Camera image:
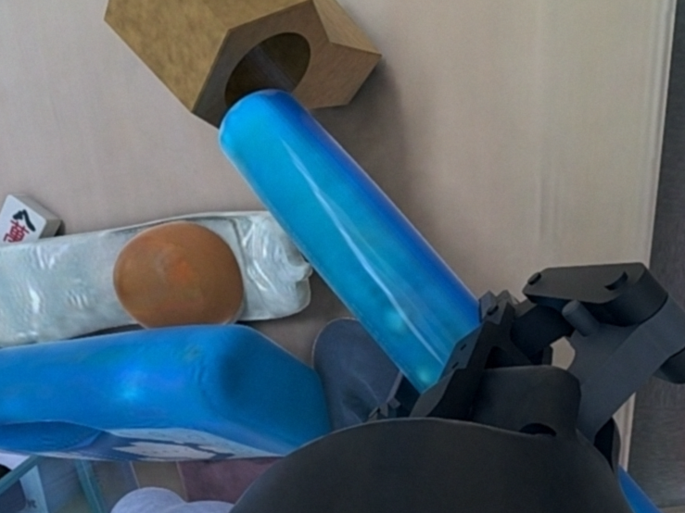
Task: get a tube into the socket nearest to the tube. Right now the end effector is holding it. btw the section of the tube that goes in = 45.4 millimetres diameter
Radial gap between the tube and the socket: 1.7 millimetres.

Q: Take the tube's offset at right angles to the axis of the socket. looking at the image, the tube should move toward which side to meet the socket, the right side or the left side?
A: the right side
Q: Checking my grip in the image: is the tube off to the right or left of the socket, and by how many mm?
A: Left, 19 mm
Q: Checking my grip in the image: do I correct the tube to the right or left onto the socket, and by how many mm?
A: Right, 19 mm
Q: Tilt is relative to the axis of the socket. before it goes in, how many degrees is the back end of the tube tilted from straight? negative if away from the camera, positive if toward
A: +14°
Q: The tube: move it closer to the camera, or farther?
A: Closer
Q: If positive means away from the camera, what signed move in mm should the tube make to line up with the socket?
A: -5 mm
